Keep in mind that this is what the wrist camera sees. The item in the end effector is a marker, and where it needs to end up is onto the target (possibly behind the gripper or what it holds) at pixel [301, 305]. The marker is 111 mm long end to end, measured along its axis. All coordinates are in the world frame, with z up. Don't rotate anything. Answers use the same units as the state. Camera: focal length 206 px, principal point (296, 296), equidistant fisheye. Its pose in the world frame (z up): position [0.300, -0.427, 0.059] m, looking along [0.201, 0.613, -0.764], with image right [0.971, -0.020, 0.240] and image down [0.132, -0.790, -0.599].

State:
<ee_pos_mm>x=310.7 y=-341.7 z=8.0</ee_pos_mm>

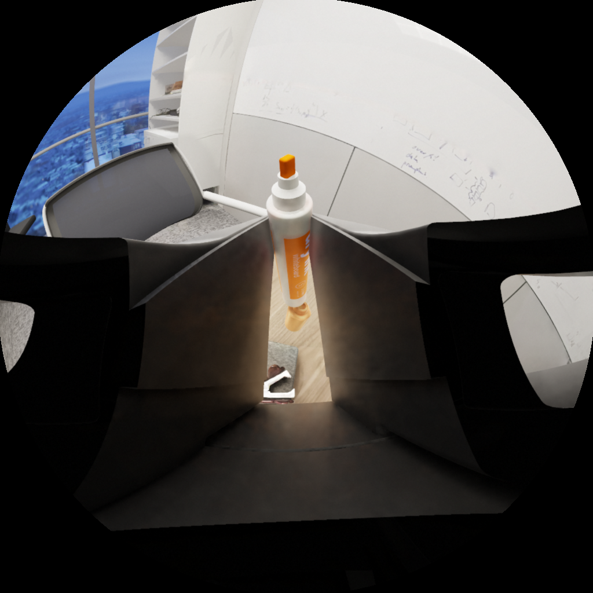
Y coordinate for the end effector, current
-341.7 mm

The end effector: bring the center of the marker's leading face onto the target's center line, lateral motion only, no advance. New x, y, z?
x=318.1 y=-344.7 z=8.0

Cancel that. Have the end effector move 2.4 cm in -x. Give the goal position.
x=286.7 y=-341.7 z=8.0
